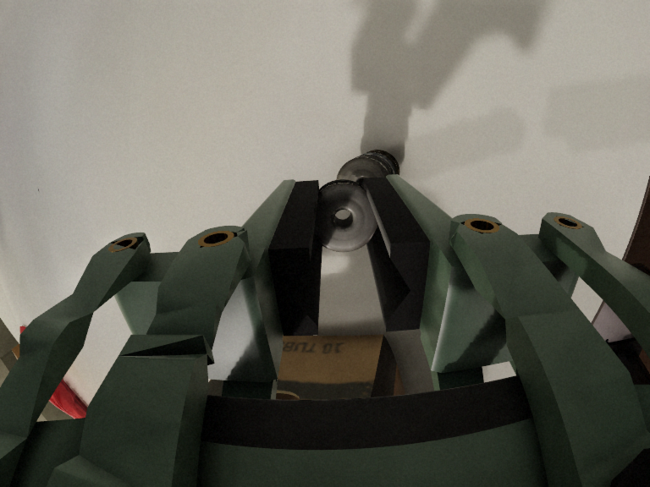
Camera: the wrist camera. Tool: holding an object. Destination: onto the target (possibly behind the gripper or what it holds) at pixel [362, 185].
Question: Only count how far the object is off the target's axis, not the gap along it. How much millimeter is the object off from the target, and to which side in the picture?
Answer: 3 mm to the left
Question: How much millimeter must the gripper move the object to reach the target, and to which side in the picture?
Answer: 3 mm to the right
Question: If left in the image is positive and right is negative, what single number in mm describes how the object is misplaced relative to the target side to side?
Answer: +3 mm
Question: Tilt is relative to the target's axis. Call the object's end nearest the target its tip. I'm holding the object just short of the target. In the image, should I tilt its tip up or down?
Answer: Up
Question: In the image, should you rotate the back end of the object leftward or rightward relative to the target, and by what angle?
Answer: Leftward, 16°
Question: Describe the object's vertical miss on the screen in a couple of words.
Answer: Too far down
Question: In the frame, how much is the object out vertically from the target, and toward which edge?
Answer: 6 mm, toward the bottom edge
